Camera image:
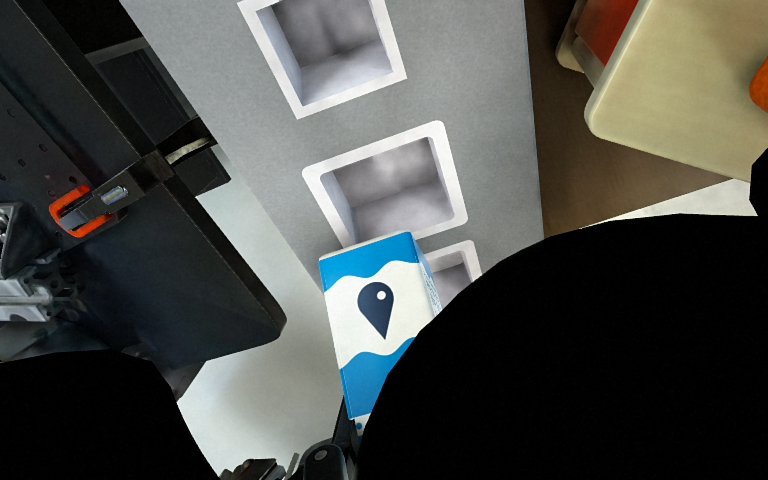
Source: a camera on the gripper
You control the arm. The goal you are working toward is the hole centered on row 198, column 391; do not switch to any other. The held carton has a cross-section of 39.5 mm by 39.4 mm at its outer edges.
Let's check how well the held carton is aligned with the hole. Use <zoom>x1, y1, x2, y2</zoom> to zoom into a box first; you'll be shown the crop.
<zoom>210, 40, 600, 430</zoom>
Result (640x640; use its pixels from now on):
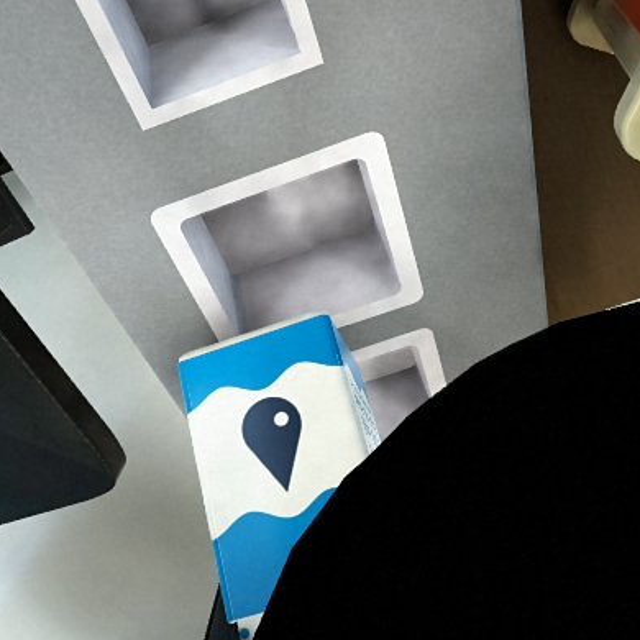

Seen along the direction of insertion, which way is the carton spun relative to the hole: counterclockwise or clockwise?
It's spun counterclockwise.

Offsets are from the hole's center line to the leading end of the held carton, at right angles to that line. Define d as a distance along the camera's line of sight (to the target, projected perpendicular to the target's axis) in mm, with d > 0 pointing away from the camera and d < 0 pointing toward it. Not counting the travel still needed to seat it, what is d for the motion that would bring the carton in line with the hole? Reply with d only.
-25

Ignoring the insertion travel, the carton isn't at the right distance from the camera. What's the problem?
It's too far from the camera.

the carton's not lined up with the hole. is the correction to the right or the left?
to the right

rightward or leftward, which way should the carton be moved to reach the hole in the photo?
rightward

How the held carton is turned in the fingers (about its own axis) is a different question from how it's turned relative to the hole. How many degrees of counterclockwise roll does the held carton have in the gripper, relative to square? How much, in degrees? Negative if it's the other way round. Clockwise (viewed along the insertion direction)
2

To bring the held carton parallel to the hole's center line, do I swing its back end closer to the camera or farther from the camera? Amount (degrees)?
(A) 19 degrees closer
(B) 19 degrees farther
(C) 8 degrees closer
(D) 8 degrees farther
A

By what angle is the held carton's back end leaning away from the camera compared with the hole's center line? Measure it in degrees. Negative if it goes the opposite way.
19

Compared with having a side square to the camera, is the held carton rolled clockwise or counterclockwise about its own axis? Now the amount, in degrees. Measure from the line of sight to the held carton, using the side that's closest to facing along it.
11 degrees counterclockwise
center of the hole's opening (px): [297, 259]
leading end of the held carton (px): [270, 356]
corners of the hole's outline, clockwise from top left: [176, 222], [364, 154], [402, 292], [243, 346]
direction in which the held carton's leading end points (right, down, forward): [-0.23, -0.87, 0.44]
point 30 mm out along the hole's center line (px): [321, 347]
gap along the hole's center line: 6 mm
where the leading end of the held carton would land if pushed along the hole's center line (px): [267, 339]
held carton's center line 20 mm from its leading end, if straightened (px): [282, 415]
